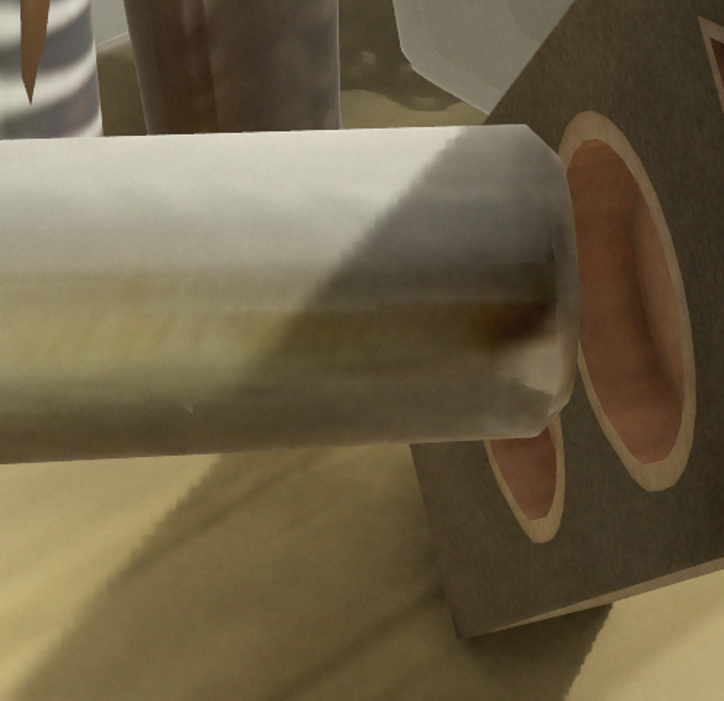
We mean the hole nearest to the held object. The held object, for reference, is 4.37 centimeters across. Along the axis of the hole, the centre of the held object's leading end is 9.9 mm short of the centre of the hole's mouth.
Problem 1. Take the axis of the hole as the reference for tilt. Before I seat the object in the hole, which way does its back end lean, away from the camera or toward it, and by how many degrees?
Away from the camera, by 7 degrees.
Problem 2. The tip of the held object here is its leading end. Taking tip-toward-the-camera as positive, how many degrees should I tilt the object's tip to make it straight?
-7 degrees
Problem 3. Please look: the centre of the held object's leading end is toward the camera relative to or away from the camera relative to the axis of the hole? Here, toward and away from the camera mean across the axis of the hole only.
Toward
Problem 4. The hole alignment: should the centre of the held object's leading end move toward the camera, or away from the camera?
Away
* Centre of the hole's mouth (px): (619, 304)
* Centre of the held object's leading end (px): (557, 279)
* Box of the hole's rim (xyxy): [562, 139, 684, 463]
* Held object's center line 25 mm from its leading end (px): (381, 287)
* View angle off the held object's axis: 81 degrees
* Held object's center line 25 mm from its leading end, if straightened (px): (387, 314)
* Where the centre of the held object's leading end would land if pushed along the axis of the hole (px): (622, 266)
